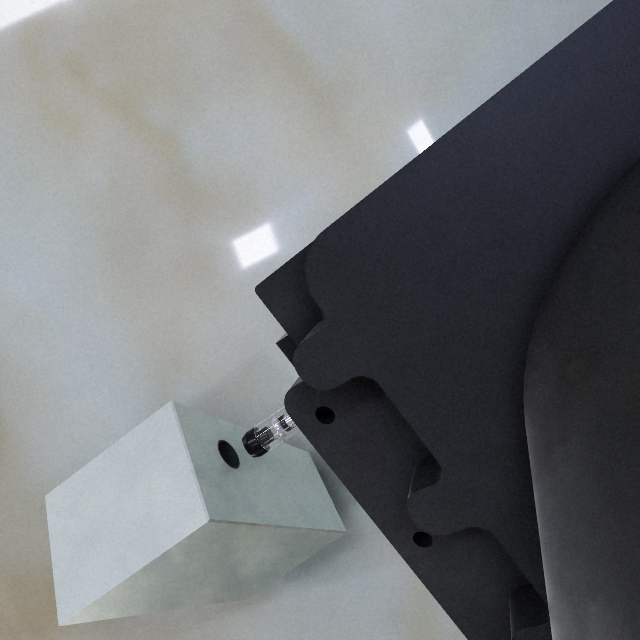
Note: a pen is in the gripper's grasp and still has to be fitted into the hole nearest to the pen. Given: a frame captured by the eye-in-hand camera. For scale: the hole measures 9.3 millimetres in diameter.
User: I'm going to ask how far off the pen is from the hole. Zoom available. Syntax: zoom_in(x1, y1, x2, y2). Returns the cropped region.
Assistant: zoom_in(200, 390, 300, 490)
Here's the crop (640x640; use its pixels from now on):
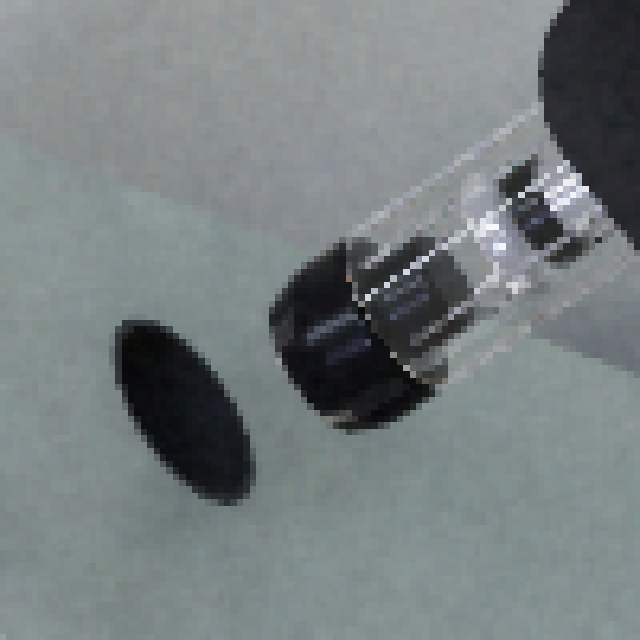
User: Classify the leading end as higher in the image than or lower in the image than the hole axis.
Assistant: Lower
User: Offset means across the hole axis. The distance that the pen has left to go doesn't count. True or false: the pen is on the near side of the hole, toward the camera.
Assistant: True
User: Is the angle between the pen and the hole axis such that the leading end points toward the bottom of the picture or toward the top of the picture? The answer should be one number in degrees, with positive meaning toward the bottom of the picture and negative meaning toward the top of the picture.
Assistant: -2
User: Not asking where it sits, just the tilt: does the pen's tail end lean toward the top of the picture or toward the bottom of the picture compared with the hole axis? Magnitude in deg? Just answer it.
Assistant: Down, 2°
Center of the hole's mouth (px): (184, 409)
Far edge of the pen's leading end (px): (339, 348)
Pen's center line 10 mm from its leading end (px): (482, 253)
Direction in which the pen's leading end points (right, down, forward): [-0.81, 0.57, 0.11]
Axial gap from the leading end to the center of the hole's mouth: 7.3 mm
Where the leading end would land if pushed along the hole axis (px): (194, 452)
